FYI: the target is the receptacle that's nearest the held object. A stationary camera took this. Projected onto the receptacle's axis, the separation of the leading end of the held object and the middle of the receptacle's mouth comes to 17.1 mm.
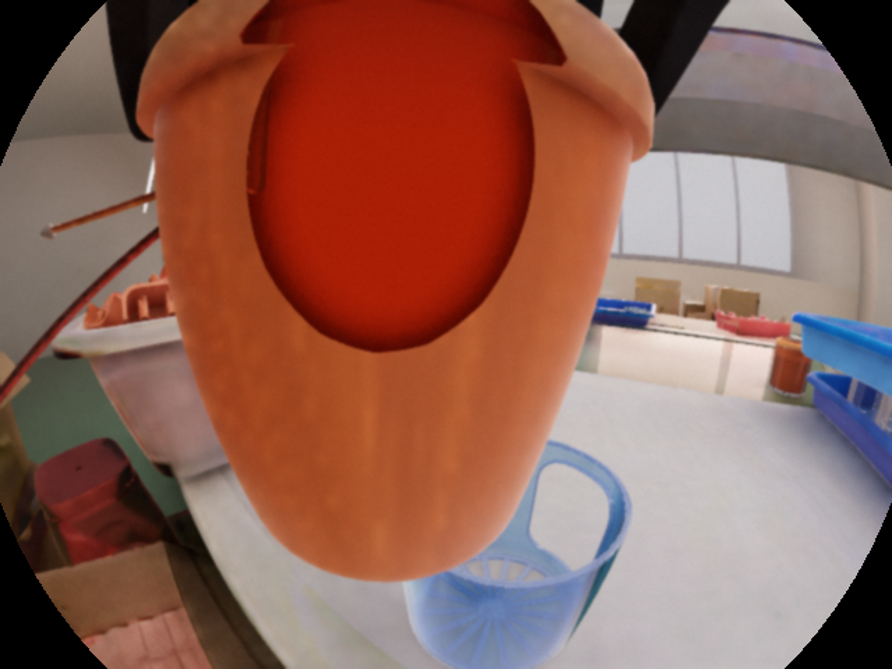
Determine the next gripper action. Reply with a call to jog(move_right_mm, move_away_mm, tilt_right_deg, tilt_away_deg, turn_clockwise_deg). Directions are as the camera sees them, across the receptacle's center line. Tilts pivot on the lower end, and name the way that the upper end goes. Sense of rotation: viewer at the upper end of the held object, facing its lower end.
jog(26.2, 12.0, -6, 13, 0)

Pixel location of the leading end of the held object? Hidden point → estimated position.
(384, 454)

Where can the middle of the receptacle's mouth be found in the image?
(514, 490)

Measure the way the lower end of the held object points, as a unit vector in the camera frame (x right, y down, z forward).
[-0.09, 0.91, 0.41]

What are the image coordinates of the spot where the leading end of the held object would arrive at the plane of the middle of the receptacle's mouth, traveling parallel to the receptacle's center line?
(391, 522)

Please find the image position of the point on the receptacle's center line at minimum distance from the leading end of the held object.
(521, 426)

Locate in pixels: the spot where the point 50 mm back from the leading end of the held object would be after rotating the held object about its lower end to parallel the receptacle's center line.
(377, 156)

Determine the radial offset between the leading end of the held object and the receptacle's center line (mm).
28.8 mm

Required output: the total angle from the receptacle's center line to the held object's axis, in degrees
14°
